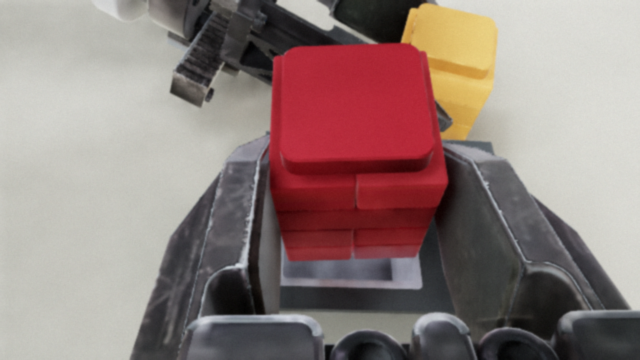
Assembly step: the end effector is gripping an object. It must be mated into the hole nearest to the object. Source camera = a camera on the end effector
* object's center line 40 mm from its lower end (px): [353, 108]
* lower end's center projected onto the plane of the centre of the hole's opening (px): [346, 213]
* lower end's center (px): [349, 202]
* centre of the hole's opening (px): [347, 221]

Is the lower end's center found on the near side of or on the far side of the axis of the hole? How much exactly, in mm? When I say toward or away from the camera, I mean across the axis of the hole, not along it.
far side, 2.3 mm

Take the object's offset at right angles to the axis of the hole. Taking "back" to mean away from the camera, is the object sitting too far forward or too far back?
too far back
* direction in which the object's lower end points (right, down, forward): [0.03, 0.49, 0.87]

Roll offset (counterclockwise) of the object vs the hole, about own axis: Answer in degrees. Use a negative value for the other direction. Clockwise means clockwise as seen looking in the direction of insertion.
1

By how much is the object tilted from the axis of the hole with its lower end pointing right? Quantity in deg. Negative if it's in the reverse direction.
5

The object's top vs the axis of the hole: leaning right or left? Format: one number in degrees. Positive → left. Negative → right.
5
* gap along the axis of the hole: 6.0 mm
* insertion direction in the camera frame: [-0.08, 0.54, 0.84]

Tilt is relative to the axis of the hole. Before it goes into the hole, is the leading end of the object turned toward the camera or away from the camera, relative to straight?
away
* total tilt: 7°
